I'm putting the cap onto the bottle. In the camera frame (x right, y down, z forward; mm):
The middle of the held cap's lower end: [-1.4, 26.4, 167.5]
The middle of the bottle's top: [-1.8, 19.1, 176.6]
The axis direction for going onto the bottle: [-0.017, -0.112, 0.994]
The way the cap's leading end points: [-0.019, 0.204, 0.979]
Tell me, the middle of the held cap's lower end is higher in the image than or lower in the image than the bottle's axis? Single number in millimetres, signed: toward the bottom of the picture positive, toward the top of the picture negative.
6

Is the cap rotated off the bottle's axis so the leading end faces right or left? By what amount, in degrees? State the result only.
0.2° left

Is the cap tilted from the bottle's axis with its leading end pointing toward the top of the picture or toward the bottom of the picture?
down

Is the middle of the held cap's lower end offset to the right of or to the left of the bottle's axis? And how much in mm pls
0 mm
